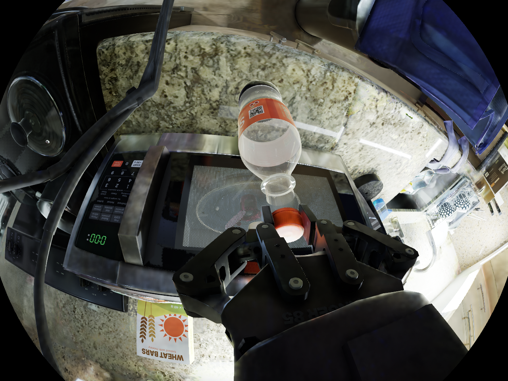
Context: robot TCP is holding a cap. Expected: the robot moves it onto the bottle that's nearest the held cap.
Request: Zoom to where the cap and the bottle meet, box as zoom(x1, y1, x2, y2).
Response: zoom(200, 130, 310, 240)
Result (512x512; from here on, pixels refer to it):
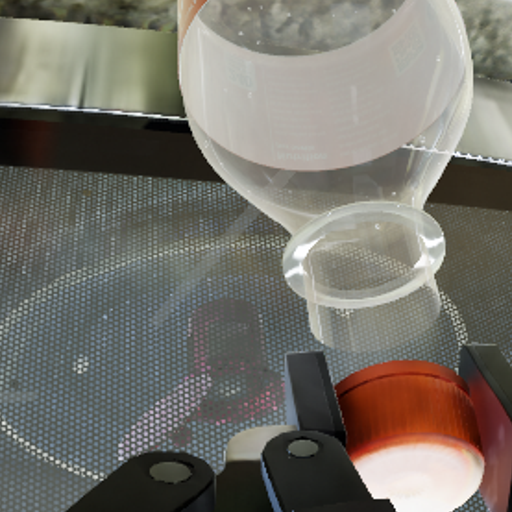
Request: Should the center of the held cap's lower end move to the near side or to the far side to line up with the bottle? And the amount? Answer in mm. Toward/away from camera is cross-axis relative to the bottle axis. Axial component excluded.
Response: 9.3 mm to the near side
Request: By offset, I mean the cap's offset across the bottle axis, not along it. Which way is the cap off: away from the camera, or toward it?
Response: away
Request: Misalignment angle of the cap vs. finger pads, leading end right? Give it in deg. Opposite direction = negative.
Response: 1
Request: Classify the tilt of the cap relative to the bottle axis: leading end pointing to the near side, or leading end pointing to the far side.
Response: Far side
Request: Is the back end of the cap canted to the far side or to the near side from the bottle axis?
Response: Near side
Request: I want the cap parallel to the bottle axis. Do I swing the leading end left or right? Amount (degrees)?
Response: 1° left
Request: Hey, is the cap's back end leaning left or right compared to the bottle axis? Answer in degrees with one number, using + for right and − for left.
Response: -1
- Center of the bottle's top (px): [365, 262]
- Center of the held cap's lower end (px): [395, 412]
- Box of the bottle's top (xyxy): [282, 207, 445, 309]
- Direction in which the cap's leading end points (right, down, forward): [-0.01, -0.67, 0.74]
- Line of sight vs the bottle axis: 53°
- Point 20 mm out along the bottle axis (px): [381, 347]
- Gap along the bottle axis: 29.2 mm
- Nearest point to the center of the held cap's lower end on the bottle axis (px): [389, 390]
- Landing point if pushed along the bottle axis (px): [372, 288]
